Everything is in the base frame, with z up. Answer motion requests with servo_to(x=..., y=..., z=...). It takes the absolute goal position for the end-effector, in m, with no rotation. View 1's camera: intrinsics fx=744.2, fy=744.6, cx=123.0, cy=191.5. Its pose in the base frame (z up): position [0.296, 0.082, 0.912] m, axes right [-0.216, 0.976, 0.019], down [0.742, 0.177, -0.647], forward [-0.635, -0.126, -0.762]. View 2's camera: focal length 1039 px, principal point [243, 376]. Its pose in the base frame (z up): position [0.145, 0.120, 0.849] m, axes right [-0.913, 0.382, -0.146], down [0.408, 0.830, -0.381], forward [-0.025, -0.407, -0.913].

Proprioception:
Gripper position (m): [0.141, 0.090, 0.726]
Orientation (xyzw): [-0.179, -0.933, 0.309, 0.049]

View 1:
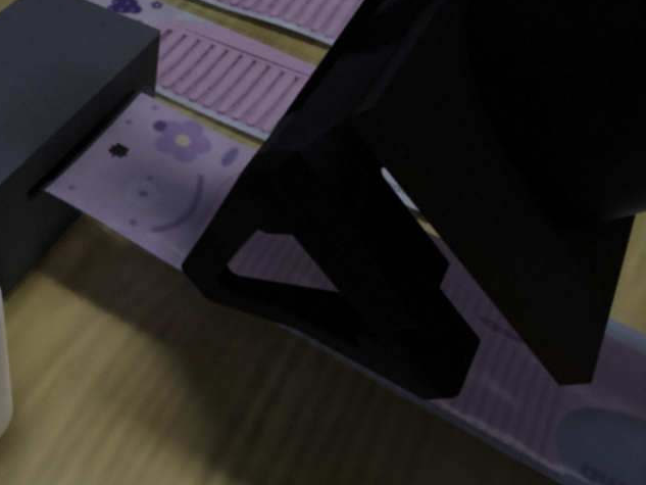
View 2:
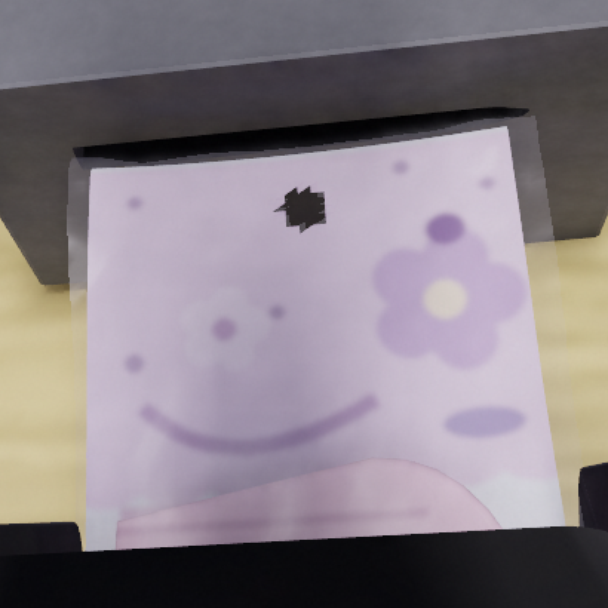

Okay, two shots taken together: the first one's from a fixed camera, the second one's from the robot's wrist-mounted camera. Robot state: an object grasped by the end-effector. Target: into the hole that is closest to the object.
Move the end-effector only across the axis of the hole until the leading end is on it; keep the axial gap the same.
servo_to(x=0.141, y=0.090, z=0.721)
